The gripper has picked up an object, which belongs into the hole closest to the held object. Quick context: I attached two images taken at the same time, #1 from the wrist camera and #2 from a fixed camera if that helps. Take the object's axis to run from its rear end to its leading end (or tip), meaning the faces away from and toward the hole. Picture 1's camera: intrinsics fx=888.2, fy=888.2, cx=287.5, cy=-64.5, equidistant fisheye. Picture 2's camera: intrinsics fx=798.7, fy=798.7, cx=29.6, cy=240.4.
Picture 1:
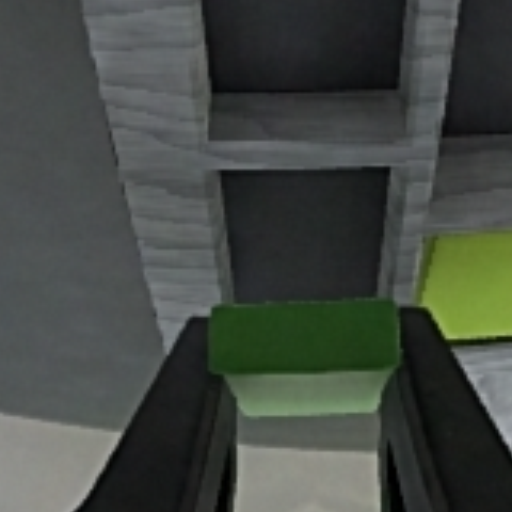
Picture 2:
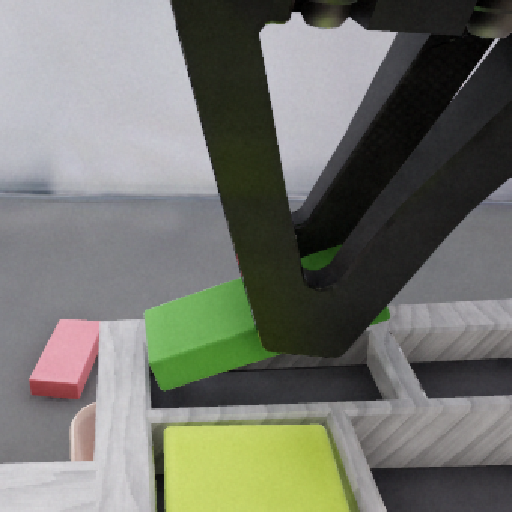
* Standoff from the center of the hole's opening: 8.7 mm
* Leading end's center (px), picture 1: (306, 339)
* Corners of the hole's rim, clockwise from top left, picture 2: (145, 342), (370, 332), (403, 398), (147, 407)
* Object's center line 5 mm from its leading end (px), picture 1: (307, 378)
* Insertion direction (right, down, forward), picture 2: [0.13, 0.89, 0.43]
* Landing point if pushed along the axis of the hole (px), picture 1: (304, 281)
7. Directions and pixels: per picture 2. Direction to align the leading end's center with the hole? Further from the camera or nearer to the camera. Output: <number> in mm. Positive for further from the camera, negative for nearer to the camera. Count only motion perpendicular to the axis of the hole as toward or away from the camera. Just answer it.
-0.3
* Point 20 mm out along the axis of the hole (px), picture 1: (311, 420)
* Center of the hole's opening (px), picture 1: (307, 281)
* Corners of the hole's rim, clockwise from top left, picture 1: (208, 172), (406, 168), (379, 357), (233, 360)
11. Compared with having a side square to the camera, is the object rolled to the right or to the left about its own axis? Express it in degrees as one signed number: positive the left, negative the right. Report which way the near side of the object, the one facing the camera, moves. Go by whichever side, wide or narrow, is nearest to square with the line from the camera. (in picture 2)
1.7
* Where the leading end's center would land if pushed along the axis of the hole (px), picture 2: (263, 367)
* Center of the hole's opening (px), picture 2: (263, 368)
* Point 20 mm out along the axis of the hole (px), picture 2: (263, 280)
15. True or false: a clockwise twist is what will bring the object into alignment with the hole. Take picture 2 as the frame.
True
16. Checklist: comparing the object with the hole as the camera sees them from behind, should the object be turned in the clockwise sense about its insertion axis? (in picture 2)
Yes
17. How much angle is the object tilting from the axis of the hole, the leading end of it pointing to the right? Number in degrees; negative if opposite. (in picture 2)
17.2
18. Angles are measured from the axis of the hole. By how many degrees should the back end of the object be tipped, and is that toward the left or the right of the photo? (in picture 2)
17.2°, toward the right.
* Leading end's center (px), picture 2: (263, 330)
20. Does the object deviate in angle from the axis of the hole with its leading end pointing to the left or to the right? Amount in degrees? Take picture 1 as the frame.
Left, 0.6°
